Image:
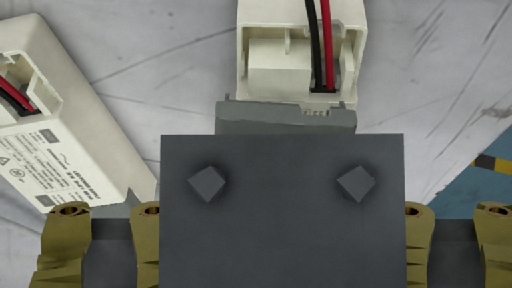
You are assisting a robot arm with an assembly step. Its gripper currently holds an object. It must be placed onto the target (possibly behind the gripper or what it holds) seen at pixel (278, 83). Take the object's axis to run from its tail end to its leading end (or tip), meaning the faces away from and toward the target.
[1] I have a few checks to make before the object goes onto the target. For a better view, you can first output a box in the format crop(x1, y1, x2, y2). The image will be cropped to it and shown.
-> crop(170, 30, 360, 220)
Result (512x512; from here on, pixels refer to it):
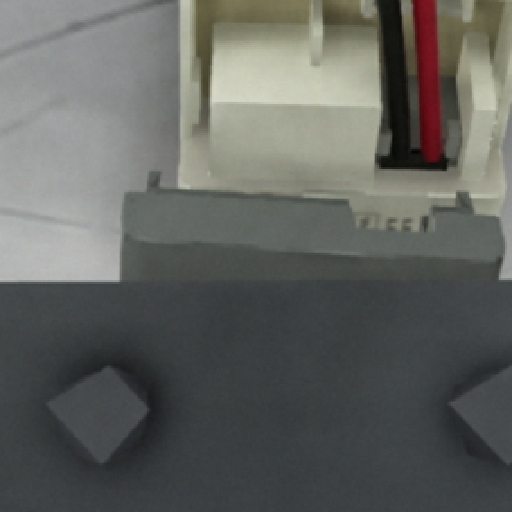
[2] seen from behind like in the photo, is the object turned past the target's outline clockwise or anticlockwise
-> clockwise
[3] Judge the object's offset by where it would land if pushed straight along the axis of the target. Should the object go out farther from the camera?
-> No
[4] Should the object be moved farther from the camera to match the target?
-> No
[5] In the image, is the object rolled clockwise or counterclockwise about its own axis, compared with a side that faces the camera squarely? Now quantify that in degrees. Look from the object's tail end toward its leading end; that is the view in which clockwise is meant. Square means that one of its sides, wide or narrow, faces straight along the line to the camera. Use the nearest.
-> Clockwise, 6°
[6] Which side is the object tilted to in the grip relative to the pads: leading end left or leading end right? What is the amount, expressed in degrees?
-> 0°
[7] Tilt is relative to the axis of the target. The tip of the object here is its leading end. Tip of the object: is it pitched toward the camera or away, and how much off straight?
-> Away, 11°
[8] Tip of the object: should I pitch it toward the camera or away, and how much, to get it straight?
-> Toward, 11°
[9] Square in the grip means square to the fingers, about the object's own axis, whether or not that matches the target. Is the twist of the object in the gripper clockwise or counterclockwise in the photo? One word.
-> clockwise
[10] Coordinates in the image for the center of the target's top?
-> [292, 143]
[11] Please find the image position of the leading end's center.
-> [300, 254]
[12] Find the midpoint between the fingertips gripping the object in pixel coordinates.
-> [295, 386]
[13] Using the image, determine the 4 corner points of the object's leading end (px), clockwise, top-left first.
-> [149, 166], [467, 187], [438, 334], [144, 315]
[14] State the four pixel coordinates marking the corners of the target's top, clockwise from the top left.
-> [207, 101], [381, 104], [373, 182], [208, 179]
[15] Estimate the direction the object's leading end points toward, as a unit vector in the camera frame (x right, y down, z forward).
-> [0.02, -0.64, 0.77]
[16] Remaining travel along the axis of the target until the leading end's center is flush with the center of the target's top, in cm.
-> 1.24 cm
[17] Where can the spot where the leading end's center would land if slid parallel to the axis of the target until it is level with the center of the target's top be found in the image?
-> [299, 176]
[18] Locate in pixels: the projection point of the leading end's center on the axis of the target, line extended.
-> [293, 220]
